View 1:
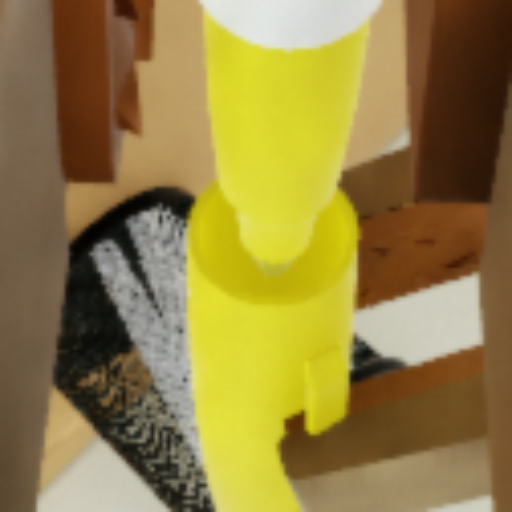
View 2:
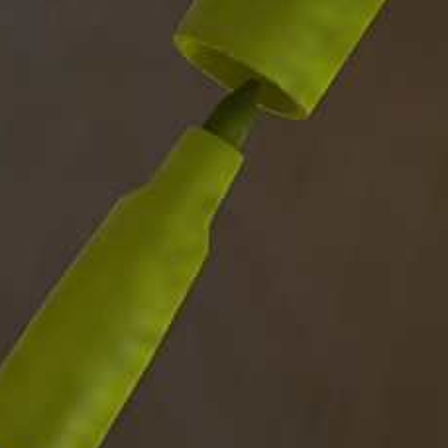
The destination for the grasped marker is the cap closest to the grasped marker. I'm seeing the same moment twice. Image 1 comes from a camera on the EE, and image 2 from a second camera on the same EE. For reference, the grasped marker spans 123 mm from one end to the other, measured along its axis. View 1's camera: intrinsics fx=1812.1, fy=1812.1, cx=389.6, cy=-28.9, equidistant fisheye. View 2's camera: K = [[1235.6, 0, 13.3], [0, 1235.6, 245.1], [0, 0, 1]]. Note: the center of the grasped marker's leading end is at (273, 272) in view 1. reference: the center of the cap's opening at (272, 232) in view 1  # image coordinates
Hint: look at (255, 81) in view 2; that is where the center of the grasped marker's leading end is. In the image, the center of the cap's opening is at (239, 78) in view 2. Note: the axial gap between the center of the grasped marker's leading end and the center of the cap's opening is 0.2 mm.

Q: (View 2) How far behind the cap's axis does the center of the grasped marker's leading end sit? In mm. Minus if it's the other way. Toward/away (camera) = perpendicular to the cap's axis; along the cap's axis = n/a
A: -3

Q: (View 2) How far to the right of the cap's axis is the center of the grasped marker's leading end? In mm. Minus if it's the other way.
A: 1

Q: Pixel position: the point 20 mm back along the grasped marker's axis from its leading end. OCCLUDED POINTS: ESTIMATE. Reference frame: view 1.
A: (281, 124)

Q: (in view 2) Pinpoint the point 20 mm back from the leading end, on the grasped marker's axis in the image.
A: (124, 288)

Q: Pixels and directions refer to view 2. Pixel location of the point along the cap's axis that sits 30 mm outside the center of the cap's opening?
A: (49, 378)

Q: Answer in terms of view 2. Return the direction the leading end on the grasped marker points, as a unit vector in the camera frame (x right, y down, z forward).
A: [0.54, -0.84, 0.02]

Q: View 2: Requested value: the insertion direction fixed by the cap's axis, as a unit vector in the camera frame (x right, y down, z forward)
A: [0.53, -0.85, -0.01]

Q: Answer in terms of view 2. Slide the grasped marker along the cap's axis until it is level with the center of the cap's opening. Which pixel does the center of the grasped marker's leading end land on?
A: (257, 79)

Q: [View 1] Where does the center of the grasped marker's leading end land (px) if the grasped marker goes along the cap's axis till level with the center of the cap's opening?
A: (273, 273)
